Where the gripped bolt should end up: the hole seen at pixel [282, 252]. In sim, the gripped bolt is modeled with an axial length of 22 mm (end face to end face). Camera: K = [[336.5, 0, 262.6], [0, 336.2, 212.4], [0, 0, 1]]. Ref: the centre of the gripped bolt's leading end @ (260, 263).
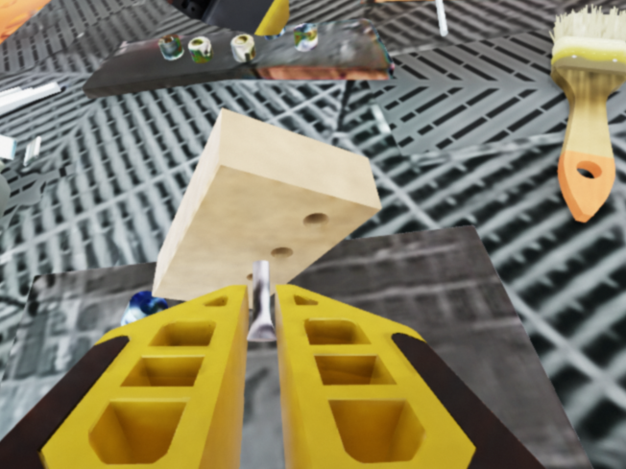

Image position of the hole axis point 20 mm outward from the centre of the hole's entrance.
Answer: (285, 311)

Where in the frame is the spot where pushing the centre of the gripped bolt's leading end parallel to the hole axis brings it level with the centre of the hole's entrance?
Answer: (260, 241)

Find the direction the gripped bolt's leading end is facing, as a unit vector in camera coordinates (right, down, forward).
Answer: [-0.01, -0.89, 0.45]

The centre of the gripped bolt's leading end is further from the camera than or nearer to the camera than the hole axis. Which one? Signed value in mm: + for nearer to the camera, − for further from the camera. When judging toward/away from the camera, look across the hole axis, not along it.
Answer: 8.6

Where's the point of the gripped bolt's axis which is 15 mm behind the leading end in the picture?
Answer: (261, 313)

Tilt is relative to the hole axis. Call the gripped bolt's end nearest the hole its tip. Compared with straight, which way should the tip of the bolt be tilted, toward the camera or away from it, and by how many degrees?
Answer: Away from the camera, 8°

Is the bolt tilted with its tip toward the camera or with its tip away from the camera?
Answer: It's tilted 8° with its tip toward the camera.

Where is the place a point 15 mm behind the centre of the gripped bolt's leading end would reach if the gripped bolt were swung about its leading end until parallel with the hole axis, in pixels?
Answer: (262, 312)
